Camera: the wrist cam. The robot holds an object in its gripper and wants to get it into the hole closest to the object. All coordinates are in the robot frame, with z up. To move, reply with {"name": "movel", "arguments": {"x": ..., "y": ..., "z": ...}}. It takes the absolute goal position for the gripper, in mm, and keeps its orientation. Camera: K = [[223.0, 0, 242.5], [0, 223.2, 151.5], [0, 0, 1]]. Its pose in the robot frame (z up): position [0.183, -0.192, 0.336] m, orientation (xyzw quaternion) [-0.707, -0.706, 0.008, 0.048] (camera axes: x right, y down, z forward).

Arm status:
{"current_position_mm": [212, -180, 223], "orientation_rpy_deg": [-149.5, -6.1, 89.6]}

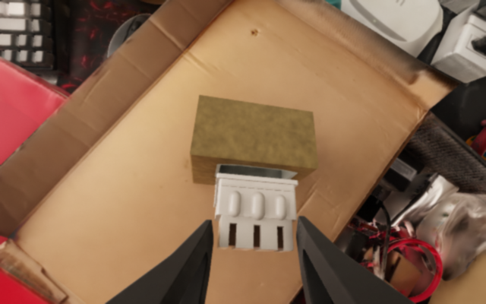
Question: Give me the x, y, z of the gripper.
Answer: [212, -180, 223]
